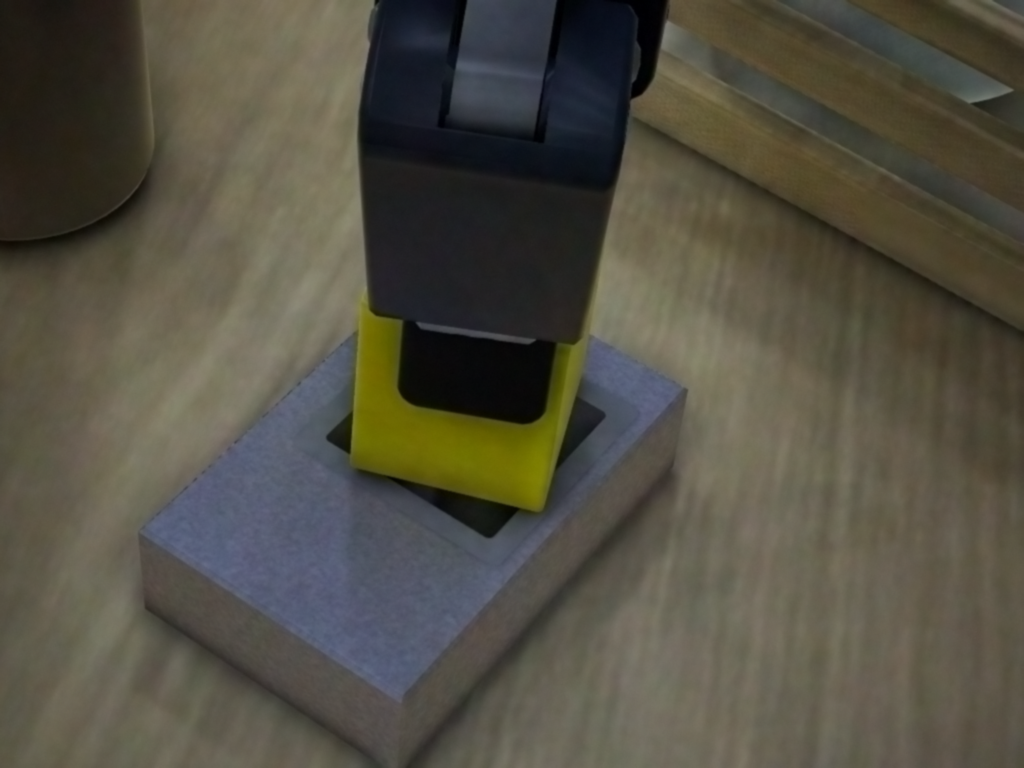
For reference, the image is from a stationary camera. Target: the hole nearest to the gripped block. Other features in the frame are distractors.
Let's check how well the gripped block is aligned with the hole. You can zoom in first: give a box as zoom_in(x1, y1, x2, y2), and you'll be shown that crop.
zoom_in(280, 170, 780, 670)
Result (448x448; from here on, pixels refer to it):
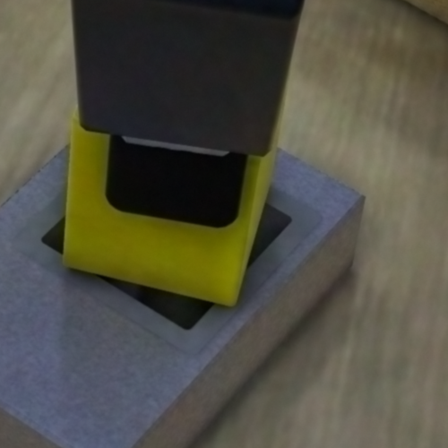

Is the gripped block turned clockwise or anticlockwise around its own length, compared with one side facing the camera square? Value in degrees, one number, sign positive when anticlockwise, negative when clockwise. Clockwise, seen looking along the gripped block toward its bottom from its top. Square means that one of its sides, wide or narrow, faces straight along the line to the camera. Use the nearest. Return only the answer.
-8

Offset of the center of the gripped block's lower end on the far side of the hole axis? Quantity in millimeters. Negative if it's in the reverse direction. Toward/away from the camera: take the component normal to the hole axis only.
0.7

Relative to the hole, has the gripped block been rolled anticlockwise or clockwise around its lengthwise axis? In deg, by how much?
anticlockwise, 22°

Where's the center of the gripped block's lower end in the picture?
[169, 221]

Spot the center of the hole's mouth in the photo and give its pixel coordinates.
[167, 229]

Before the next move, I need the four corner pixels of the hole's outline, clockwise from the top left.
[38, 240], [148, 135], [294, 218], [188, 331]

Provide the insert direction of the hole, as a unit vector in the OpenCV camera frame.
[-0.07, 0.66, 0.75]

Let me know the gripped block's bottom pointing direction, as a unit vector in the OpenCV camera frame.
[-0.10, 0.66, 0.75]

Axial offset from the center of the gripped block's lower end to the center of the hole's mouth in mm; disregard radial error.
1.5 mm

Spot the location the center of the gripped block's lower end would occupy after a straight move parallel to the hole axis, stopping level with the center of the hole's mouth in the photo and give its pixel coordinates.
[168, 226]
